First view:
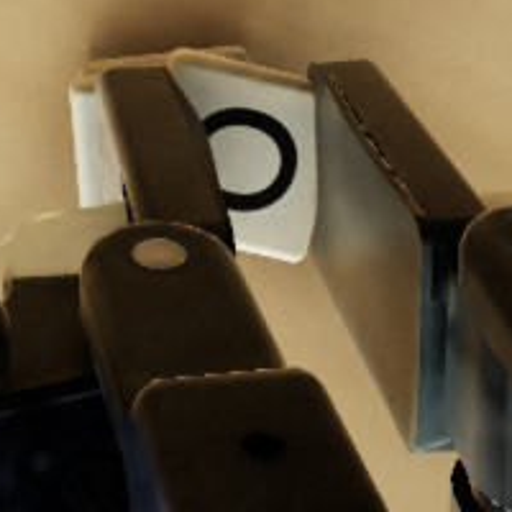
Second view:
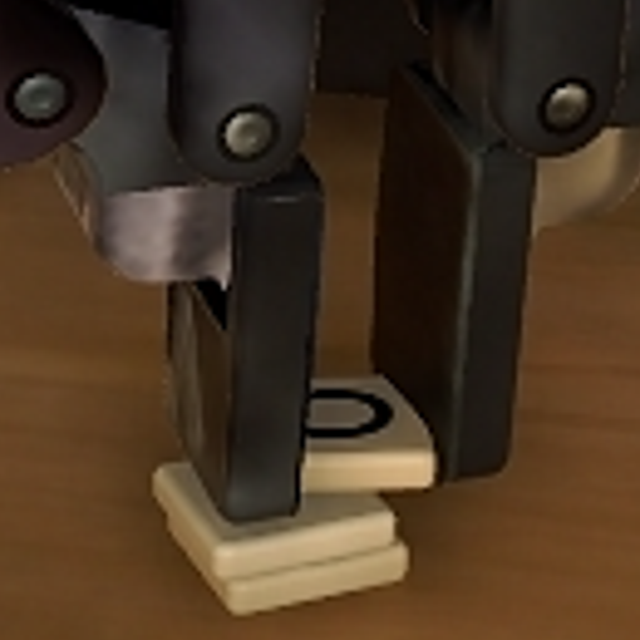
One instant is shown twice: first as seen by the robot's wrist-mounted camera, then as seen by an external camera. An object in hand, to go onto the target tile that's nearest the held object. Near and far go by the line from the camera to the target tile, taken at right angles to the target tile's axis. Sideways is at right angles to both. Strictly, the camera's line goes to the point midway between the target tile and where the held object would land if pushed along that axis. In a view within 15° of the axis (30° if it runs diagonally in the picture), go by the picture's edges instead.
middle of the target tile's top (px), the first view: (167, 163)
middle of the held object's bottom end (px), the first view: (233, 148)
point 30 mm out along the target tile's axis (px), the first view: (225, 276)
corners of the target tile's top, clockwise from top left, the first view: (71, 86), (247, 67), (261, 238), (87, 258)
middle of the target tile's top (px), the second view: (274, 487)
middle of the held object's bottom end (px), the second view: (333, 450)
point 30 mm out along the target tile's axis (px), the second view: (279, 205)
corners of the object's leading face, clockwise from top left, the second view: (236, 411), (420, 407), (436, 492), (240, 498)
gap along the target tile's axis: 1.9 mm
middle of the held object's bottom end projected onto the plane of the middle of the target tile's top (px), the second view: (333, 468)
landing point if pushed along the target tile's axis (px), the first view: (229, 142)
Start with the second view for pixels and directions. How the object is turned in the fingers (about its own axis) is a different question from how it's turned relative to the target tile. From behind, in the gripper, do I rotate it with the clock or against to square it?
against
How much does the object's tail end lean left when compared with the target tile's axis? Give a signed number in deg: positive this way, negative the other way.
1
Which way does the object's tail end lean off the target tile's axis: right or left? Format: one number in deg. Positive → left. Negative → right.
1
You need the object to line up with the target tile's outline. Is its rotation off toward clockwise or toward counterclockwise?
It's off toward clockwise.
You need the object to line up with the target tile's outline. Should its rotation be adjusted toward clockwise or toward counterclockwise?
It should be adjusted toward counterclockwise.
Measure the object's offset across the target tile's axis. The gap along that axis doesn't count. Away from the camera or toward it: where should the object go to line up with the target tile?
Toward it
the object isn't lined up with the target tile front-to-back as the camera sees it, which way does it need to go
forward, toward the camera
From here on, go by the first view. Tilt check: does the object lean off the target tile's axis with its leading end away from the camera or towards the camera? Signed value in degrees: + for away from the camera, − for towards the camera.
1
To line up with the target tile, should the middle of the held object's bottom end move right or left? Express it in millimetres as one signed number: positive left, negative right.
6.8
